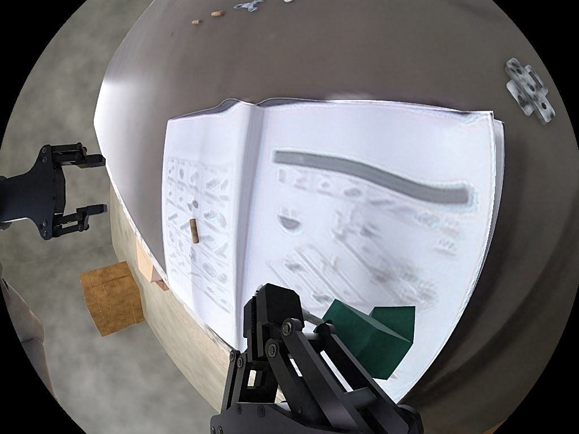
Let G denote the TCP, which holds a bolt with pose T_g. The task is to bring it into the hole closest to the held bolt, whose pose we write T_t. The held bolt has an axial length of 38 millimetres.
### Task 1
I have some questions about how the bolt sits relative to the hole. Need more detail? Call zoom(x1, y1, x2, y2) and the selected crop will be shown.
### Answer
zoom(280, 280, 380, 380)
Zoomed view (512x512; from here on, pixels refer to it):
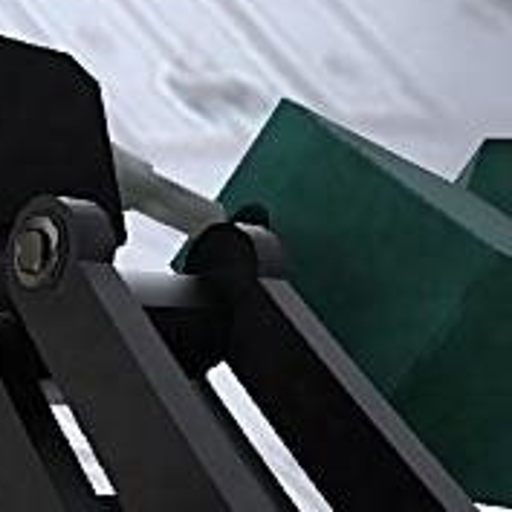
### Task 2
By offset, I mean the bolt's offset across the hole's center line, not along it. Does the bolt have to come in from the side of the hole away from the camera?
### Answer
No
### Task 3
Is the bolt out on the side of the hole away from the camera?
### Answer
No
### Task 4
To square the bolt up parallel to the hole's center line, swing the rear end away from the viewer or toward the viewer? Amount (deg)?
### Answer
toward, 1.1 degrees
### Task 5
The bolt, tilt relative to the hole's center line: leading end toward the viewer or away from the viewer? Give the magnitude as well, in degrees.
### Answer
toward, 1.1 degrees
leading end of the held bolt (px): x=210, y=222
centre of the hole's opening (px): x=244, y=234
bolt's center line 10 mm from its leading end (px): x=133, y=185
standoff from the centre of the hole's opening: 0.64 cm
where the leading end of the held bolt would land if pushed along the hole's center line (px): x=256, y=242
